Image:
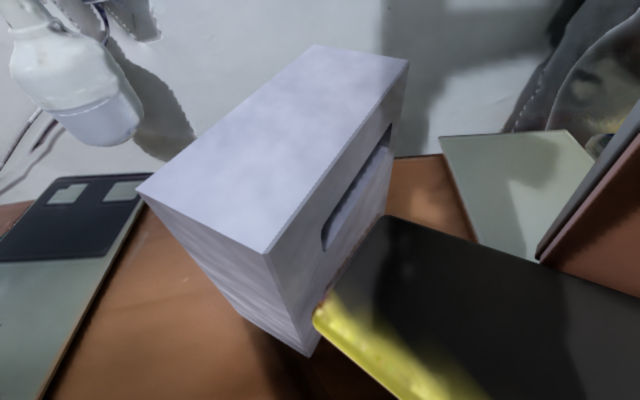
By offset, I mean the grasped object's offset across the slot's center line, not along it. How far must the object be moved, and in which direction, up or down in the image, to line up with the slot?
22 mm up

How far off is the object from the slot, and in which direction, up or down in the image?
22 mm down

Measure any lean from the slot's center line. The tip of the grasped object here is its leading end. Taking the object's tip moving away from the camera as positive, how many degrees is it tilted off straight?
9°

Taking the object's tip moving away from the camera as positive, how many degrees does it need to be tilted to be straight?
-9°
